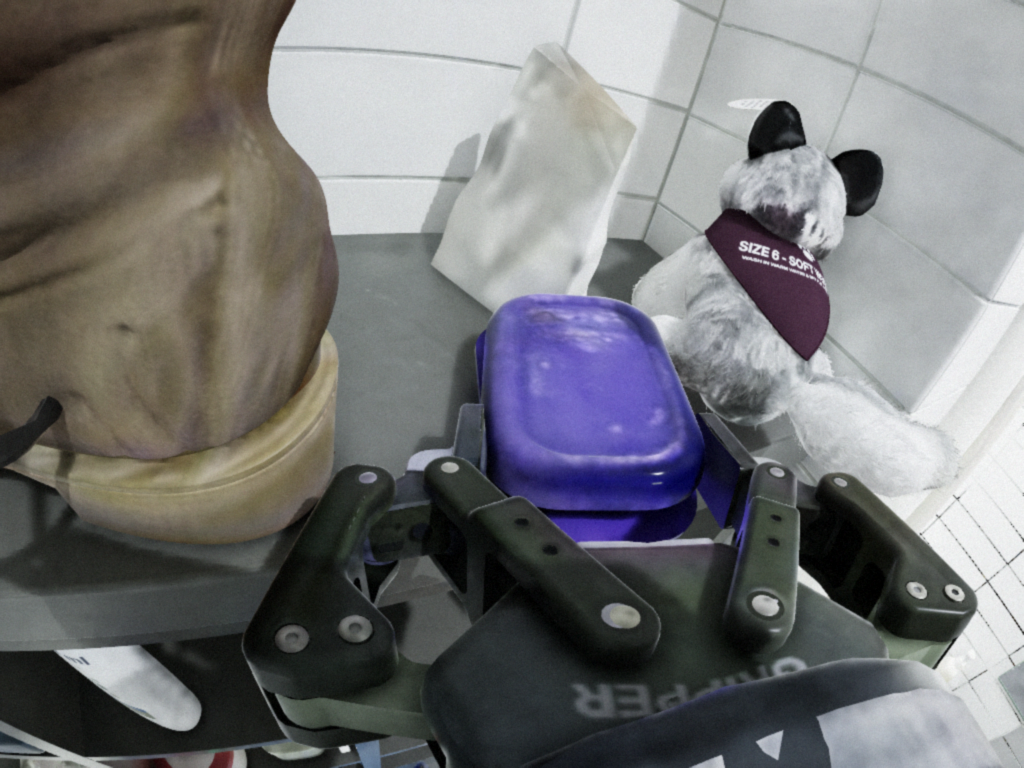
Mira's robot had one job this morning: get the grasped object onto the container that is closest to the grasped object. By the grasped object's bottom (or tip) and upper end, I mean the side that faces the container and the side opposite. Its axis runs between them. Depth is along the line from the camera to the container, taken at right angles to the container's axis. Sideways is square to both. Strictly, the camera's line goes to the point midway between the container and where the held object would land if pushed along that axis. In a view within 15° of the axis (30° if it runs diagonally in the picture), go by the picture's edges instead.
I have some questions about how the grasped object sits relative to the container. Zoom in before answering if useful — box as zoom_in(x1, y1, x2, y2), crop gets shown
zoom_in(260, 220, 770, 730)
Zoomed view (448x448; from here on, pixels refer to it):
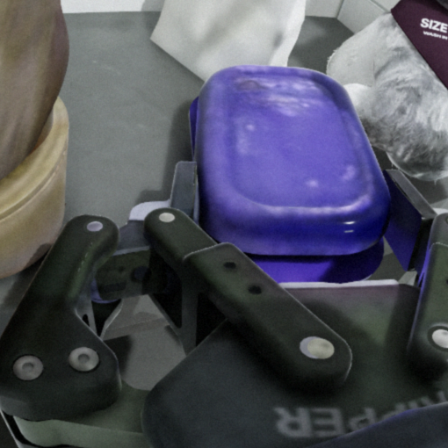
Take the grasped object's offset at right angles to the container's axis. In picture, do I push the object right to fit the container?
Yes
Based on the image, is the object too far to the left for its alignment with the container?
Yes
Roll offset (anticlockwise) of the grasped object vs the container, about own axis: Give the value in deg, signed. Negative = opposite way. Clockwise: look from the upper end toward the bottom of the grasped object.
-6
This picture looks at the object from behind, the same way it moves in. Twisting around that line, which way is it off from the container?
Clockwise.
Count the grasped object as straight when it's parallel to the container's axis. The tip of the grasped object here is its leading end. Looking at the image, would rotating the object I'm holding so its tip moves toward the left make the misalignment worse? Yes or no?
No
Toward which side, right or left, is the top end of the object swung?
left
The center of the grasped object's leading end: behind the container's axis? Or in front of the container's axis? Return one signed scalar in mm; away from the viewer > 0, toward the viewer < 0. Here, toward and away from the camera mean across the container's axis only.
4.1
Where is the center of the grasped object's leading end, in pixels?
(284, 147)
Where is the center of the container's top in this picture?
(281, 169)
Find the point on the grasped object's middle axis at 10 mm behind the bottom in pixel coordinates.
(287, 127)
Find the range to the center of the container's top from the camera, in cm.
18.3 cm
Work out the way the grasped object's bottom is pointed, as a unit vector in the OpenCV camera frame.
[-0.06, 0.78, 0.62]
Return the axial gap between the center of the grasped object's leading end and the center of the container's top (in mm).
7.7 mm
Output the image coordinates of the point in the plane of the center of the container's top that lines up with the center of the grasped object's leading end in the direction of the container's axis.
(278, 161)
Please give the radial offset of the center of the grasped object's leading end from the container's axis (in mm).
4.6 mm
